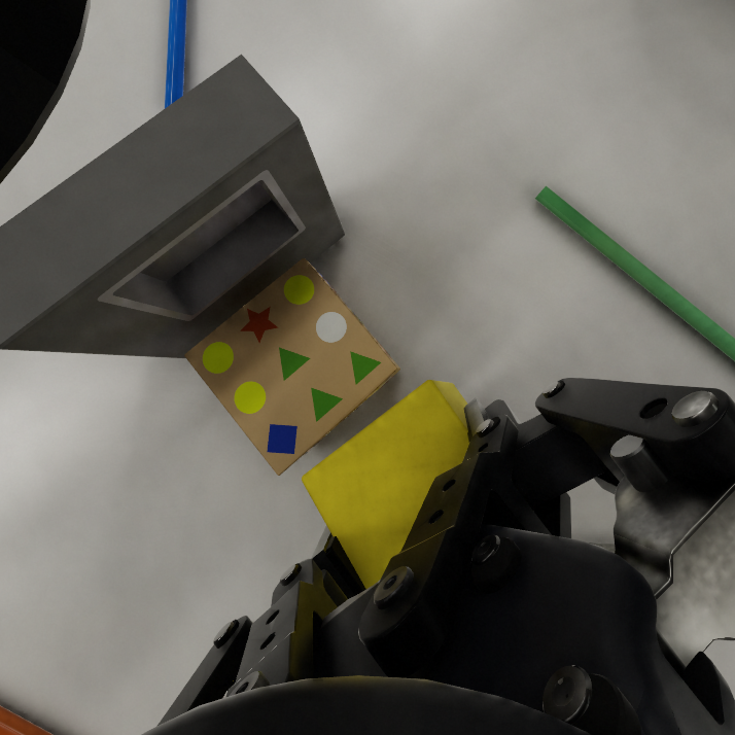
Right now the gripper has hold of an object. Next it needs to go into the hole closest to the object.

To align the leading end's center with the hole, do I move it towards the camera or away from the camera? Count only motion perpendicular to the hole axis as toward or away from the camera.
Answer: towards
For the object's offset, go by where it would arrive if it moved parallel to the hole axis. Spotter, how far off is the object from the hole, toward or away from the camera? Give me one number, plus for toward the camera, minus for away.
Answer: -17.4 mm
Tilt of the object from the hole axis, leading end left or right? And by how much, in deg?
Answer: right, 7 degrees
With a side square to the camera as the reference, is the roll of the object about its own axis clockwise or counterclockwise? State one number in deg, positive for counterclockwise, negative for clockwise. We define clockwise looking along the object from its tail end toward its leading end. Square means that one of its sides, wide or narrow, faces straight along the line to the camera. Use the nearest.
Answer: 14
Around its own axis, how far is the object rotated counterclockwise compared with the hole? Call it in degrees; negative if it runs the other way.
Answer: 9
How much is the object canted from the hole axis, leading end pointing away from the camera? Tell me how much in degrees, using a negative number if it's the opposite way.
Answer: 10
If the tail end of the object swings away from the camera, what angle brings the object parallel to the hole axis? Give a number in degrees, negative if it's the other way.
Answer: 10
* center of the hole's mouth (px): (222, 256)
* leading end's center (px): (385, 422)
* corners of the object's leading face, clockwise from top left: (297, 478), (429, 377), (452, 381), (353, 456)
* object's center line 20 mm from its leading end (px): (419, 474)
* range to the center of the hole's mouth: 16.7 cm
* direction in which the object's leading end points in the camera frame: [-0.57, -0.76, 0.31]
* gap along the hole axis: 76.0 mm
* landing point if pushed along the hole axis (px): (250, 260)
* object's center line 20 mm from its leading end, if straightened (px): (424, 468)
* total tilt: 12 degrees
